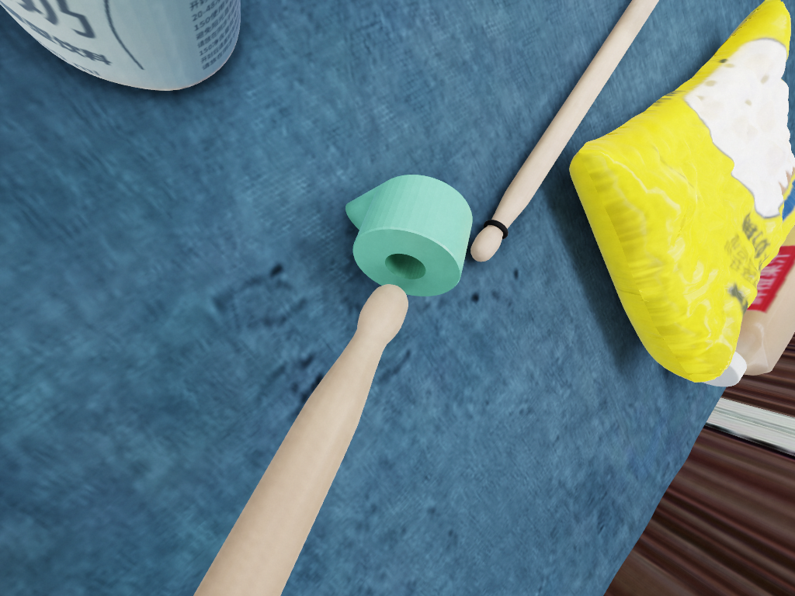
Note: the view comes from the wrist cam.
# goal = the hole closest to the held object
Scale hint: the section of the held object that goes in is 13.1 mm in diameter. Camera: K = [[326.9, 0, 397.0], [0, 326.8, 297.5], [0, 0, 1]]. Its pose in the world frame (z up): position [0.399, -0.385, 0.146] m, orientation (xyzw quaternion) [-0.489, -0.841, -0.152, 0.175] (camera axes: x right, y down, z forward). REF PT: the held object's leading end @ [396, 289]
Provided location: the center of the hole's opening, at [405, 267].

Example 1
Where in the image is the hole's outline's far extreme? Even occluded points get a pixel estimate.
[401, 277]
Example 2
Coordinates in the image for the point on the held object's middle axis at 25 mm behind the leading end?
[363, 352]
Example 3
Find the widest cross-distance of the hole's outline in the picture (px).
42
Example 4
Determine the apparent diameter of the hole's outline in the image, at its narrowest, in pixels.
23
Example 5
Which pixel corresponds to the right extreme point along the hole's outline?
[425, 273]
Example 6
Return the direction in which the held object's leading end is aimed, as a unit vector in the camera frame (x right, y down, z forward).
[0.37, -0.73, 0.58]
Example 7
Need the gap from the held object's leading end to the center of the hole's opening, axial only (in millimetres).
8.5
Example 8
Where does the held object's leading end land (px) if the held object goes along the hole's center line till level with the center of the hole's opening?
[402, 269]
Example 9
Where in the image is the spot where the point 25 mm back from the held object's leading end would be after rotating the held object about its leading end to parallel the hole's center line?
[373, 361]
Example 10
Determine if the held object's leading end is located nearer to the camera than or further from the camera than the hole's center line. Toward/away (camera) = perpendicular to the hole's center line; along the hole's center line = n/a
Further
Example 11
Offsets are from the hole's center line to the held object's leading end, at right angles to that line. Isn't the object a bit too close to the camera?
No
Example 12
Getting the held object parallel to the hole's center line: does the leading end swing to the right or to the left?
Left
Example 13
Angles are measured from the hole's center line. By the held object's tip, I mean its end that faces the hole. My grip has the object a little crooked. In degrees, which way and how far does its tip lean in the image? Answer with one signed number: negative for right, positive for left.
-8°
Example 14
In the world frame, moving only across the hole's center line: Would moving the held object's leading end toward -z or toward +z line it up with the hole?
+z
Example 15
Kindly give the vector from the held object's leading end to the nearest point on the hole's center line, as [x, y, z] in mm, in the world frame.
[-0.6, -0.2, 1.6]
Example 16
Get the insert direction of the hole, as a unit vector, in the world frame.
[-0.93, 0.00, -0.37]
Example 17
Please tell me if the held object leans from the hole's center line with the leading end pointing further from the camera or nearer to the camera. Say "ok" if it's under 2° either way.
Further
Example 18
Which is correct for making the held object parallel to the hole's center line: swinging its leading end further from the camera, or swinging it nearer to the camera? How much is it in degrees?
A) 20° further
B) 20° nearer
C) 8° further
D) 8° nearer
D
